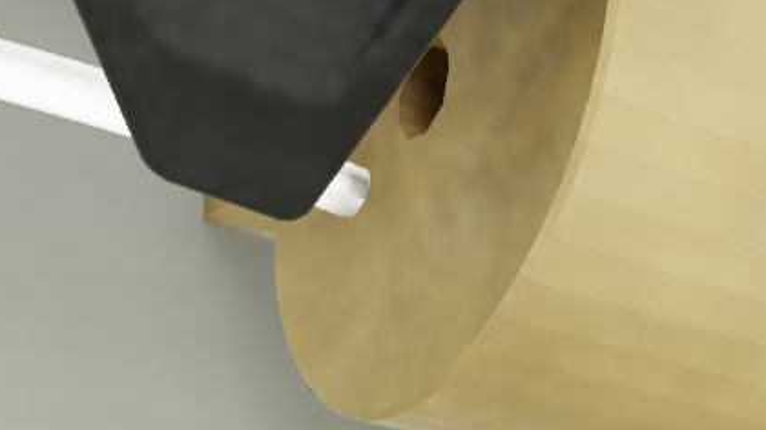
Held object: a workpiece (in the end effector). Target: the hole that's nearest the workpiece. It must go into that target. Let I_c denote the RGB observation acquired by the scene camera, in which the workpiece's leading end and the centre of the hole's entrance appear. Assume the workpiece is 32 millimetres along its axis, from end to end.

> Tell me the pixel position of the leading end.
(359, 194)
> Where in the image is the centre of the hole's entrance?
(423, 87)
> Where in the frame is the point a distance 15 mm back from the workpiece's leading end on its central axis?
(173, 131)
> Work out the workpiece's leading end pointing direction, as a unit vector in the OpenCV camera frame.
[0.82, 0.28, 0.51]
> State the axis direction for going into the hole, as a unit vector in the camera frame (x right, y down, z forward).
[0.82, 0.23, 0.52]
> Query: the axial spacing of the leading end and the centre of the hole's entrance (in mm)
4.9
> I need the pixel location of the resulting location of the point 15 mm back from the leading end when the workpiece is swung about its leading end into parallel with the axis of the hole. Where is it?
(171, 140)
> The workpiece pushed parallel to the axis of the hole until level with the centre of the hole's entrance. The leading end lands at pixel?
(415, 210)
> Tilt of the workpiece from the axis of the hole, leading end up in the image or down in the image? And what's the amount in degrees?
3° down
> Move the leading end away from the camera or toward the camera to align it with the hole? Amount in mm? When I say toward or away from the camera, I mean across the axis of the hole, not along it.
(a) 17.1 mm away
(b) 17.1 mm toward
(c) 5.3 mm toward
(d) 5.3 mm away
d
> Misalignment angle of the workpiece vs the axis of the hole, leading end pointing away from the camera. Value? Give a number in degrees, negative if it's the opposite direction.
-1
